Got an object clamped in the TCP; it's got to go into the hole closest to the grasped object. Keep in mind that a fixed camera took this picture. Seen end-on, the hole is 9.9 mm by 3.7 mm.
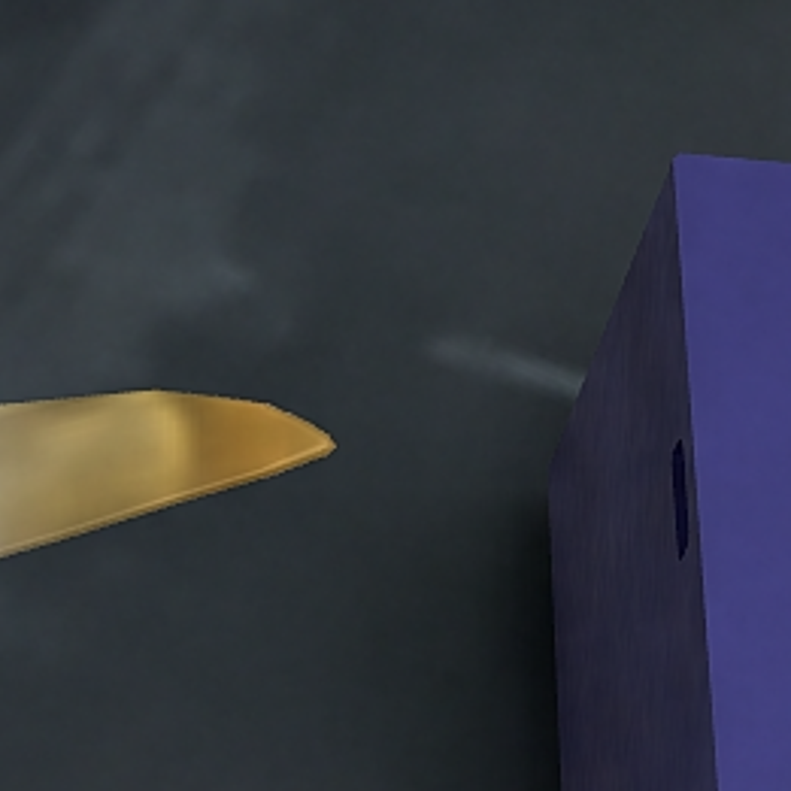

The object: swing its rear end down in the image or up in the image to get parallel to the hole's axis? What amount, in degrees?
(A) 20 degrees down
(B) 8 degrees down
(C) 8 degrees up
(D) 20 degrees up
C
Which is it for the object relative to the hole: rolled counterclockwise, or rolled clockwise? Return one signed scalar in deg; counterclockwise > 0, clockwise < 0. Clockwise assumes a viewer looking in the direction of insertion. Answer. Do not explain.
-23
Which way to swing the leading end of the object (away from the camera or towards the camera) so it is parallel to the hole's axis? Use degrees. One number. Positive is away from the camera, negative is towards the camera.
7
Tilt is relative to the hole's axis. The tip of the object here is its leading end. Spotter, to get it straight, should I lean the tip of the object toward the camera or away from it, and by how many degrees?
Away from the camera, 7°
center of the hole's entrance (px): (680, 497)
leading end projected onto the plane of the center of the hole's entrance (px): (709, 468)
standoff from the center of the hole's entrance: 27.8 mm
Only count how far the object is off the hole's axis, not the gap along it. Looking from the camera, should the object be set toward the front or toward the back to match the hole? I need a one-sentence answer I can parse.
It should be set toward the back.
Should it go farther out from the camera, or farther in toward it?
Farther out from the camera, 8.2 mm.
